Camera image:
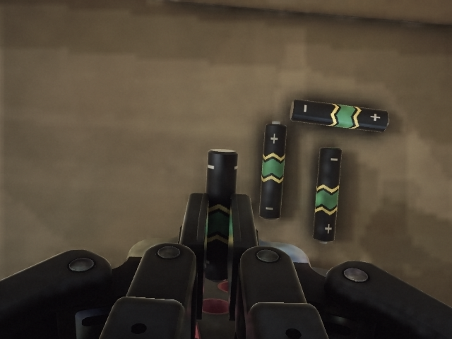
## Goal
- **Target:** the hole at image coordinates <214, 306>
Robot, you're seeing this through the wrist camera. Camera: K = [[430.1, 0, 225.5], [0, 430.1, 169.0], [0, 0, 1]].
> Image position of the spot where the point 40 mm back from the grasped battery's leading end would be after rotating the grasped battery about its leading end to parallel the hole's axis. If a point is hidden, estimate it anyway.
(225, 160)
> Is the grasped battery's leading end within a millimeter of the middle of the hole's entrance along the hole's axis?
no
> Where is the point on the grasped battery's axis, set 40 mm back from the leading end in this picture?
(222, 161)
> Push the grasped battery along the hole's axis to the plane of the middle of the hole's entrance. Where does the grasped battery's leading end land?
(215, 297)
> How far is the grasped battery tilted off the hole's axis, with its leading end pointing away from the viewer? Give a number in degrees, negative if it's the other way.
4
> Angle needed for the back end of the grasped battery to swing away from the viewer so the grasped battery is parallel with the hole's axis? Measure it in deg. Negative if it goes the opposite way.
4
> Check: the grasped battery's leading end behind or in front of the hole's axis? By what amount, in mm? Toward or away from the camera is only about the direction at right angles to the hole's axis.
behind, 7.2 mm
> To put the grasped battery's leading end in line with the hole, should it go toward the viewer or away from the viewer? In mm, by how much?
toward, 7.2 mm
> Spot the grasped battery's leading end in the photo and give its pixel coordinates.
(216, 280)
